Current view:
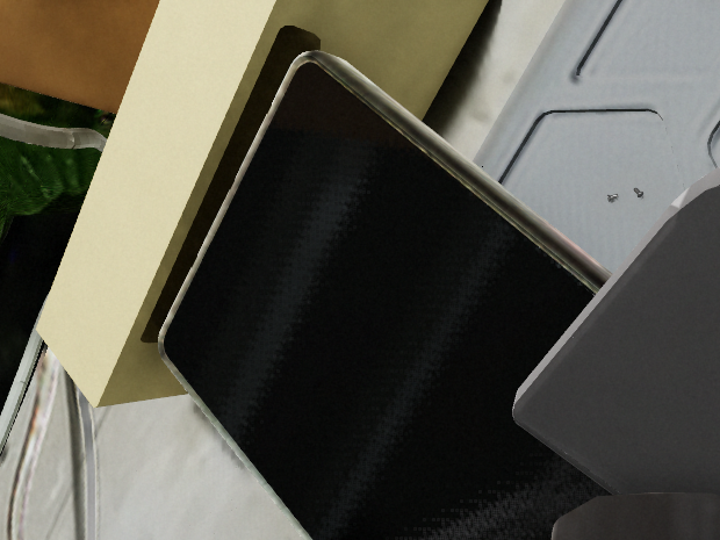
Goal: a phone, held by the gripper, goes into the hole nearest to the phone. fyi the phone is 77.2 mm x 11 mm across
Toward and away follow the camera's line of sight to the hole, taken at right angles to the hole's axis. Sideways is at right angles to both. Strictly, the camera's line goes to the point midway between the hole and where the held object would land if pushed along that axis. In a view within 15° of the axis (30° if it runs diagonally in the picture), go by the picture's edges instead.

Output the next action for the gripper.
It's lined up and straight, so guide it straight in.
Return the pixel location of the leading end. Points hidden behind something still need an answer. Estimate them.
(235, 208)
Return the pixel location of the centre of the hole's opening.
(225, 200)
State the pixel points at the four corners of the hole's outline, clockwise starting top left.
(282, 21), (325, 37), (181, 340), (138, 344)
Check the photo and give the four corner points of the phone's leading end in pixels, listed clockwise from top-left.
(294, 45), (330, 58), (187, 338), (150, 340)
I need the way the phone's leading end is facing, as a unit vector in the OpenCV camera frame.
[-0.64, -0.64, 0.43]
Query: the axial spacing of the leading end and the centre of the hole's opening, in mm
3.3 mm
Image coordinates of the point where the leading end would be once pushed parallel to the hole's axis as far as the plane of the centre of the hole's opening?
(226, 200)
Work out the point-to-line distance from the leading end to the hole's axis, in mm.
0.2 mm
